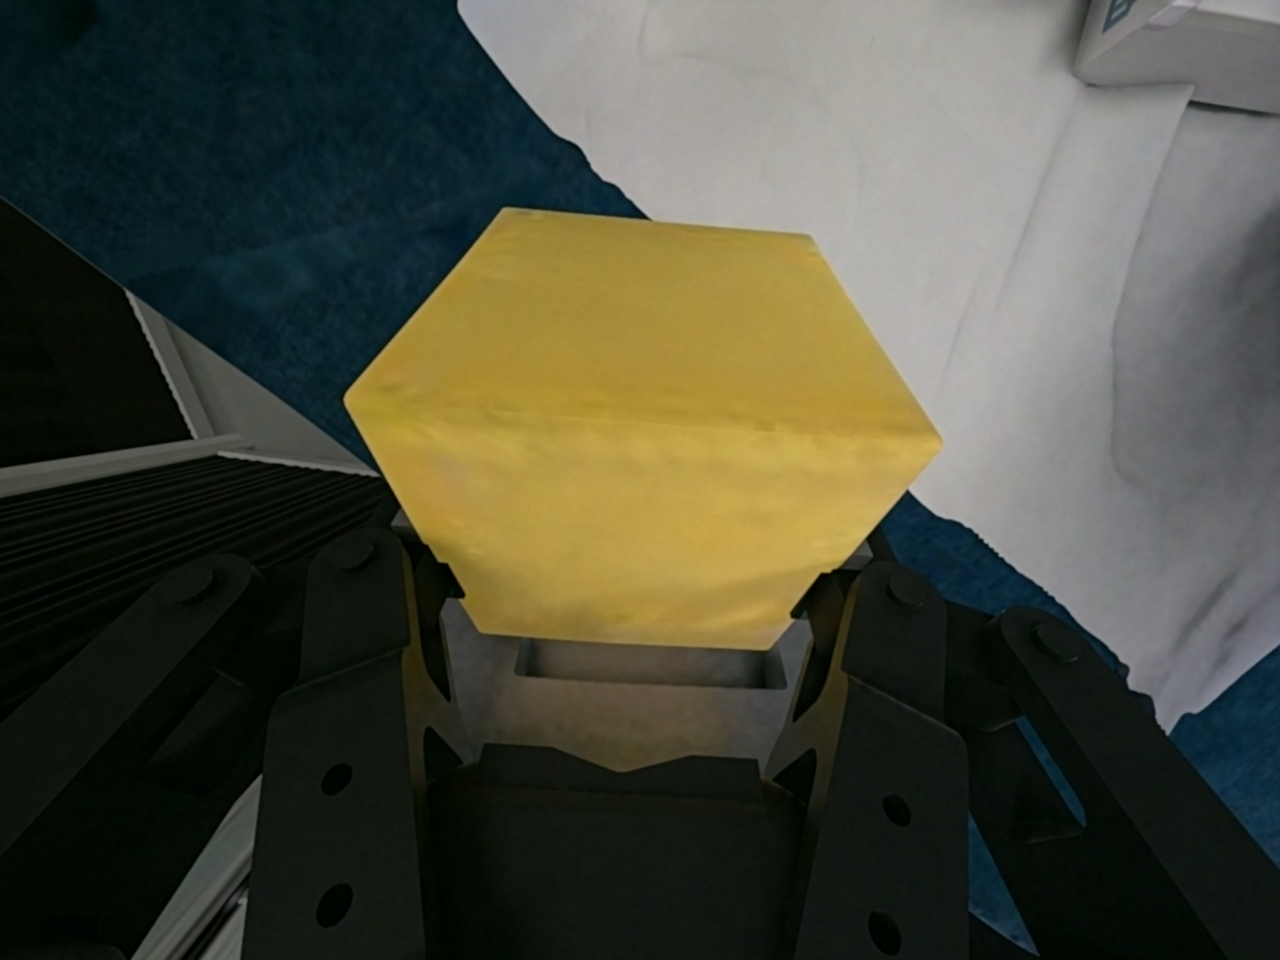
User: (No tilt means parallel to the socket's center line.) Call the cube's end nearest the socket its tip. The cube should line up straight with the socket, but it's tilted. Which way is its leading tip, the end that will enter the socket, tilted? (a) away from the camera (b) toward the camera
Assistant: a

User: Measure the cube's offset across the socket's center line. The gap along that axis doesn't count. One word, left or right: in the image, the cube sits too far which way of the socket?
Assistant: left

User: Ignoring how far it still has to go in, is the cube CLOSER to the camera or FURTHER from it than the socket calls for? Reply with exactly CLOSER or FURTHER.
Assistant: CLOSER
